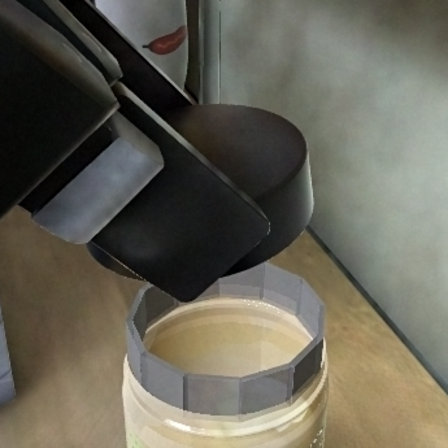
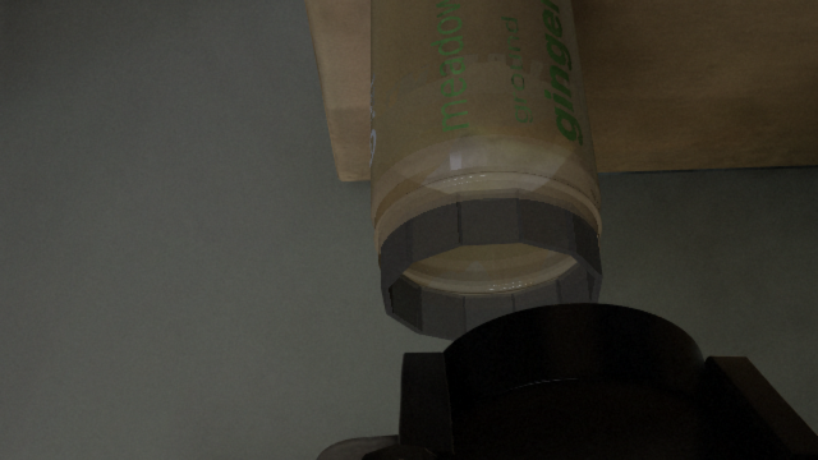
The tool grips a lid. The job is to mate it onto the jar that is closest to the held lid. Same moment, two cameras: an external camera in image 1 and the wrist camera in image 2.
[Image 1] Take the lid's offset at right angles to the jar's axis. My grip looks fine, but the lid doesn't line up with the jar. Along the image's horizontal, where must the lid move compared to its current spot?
To the right of it.

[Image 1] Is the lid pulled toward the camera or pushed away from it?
pushed

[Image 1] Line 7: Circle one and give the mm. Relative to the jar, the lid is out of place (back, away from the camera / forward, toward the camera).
Back, away from the camera, 10 mm

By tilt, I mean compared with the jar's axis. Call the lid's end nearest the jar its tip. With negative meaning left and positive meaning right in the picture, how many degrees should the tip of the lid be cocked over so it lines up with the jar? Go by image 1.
-8.3°

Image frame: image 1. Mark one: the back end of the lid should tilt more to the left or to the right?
right

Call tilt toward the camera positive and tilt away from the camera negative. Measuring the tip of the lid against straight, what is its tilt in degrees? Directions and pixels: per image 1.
-3.4°

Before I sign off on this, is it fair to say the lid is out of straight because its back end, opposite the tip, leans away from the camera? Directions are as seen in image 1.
No

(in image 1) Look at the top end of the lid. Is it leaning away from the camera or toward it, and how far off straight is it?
Toward the camera, 3.4 degrees
